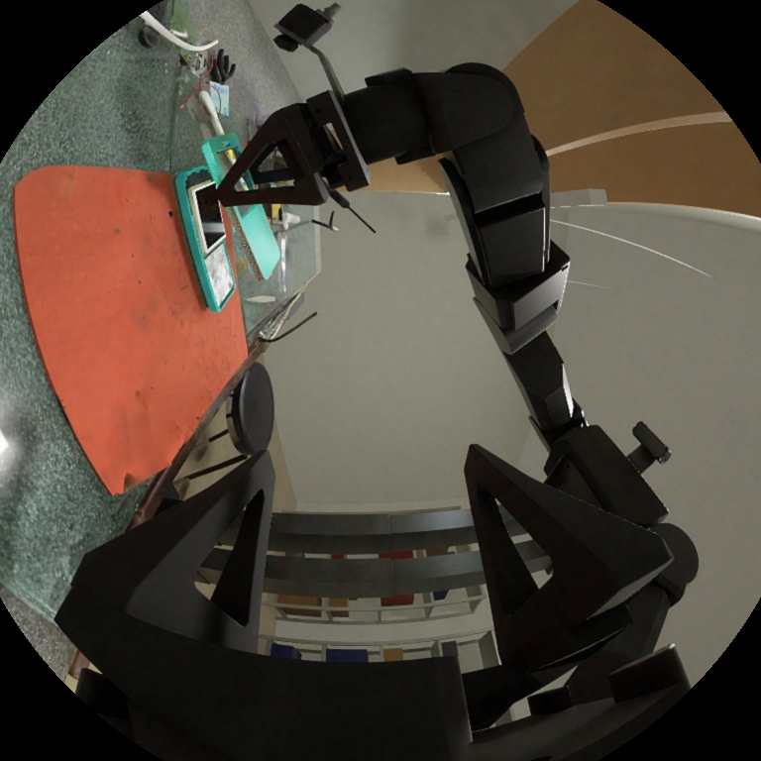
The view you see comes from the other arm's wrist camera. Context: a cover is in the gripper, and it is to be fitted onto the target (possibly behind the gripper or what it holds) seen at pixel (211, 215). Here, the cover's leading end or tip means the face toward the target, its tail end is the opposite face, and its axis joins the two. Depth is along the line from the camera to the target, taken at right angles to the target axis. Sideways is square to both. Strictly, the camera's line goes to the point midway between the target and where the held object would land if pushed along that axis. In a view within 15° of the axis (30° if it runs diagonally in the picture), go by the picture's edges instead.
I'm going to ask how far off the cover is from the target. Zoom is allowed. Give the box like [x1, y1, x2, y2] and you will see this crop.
[90, 120, 350, 380]
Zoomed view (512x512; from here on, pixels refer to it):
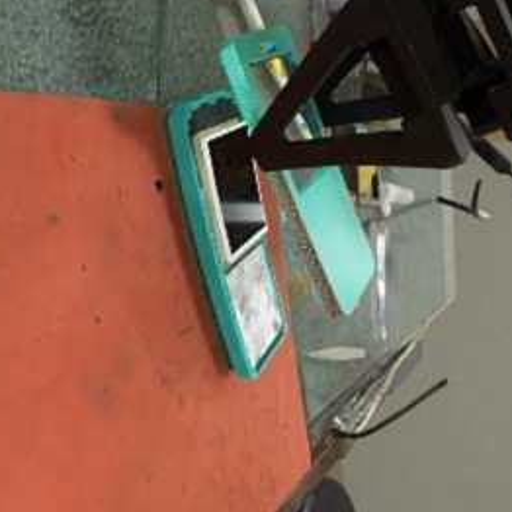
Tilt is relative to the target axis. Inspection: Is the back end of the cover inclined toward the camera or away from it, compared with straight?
The back end is inclined 4° toward the camera.
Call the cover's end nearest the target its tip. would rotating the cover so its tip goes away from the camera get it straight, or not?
no
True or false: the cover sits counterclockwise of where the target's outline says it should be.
True.
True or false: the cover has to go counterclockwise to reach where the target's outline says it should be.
False.
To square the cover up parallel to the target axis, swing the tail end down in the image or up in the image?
Down
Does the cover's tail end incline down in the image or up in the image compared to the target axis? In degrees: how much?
10° up
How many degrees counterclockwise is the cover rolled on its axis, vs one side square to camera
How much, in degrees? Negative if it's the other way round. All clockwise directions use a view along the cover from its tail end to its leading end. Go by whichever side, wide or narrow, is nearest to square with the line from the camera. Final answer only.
10
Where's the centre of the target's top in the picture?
x=238, y=188
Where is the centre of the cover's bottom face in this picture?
x=294, y=177
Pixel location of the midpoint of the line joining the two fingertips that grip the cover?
x=280, y=134
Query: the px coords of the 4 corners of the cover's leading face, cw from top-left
x=213, y=59, x=272, y=42, x=359, y=270, x=328, y=324
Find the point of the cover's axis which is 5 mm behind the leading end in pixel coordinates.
x=305, y=173
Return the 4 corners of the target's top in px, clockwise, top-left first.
x=203, y=138, x=247, y=120, x=268, y=230, x=232, y=263
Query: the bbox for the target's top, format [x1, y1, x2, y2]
[203, 120, 268, 263]
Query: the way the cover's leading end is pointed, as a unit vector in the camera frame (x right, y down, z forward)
[-0.98, 0.12, 0.12]
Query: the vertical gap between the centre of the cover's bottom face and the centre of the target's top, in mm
26.9
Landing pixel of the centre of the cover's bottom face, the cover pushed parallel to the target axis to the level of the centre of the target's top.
x=237, y=188
